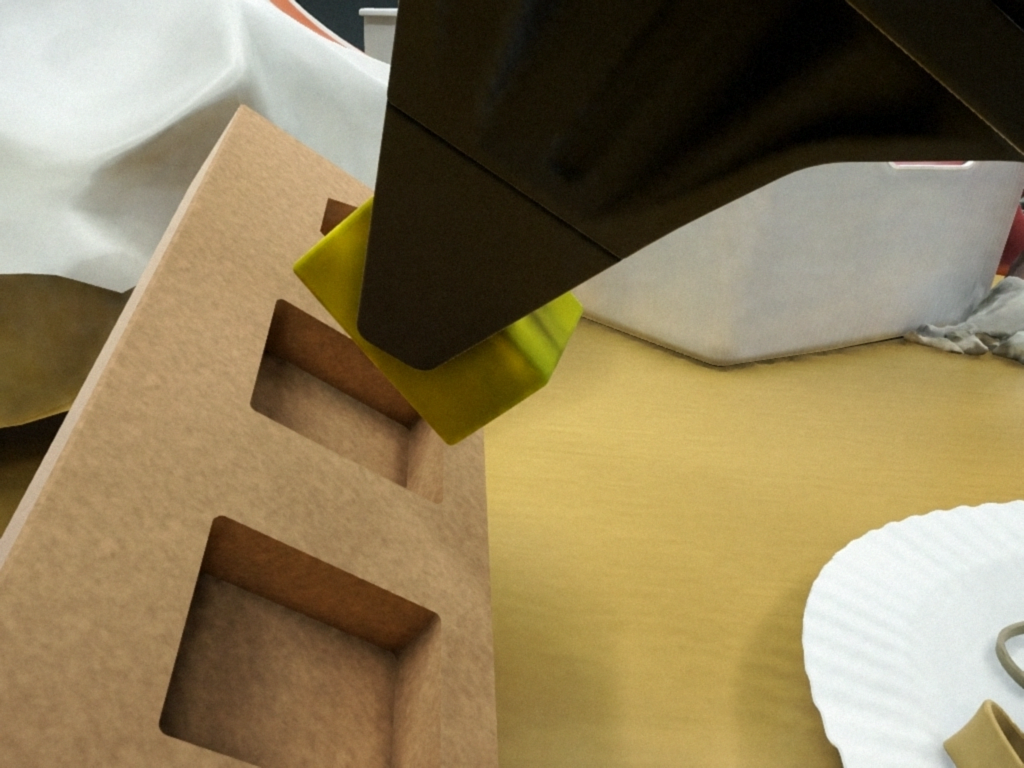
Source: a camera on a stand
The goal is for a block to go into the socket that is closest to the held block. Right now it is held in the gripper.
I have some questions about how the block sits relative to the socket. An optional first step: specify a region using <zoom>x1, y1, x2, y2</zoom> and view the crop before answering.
<zoom>0, 90, 610, 700</zoom>
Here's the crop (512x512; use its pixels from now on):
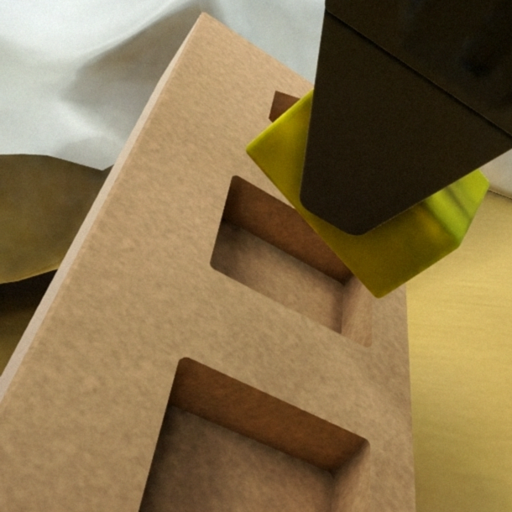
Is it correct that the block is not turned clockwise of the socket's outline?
No
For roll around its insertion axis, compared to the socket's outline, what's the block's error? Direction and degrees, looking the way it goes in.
Clockwise 20°
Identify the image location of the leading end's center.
[340, 195]
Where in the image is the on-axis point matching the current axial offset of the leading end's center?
[358, 192]
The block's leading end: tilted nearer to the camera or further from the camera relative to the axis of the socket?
further
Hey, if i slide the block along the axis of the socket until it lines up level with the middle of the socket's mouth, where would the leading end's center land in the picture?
[281, 264]
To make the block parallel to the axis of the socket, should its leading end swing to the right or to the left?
right
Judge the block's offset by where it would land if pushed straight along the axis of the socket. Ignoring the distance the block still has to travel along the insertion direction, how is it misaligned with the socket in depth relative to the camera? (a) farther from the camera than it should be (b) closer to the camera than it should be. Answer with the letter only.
b
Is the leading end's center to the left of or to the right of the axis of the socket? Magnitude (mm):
left, 2 mm
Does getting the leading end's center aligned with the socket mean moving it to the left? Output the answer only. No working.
no
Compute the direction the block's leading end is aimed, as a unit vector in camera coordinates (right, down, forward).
[-0.72, 0.51, 0.46]
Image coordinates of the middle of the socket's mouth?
[300, 258]
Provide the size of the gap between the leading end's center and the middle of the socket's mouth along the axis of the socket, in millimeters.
19 mm
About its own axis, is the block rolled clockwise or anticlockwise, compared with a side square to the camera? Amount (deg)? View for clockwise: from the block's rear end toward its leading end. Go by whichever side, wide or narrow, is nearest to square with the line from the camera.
anticlockwise, 4°
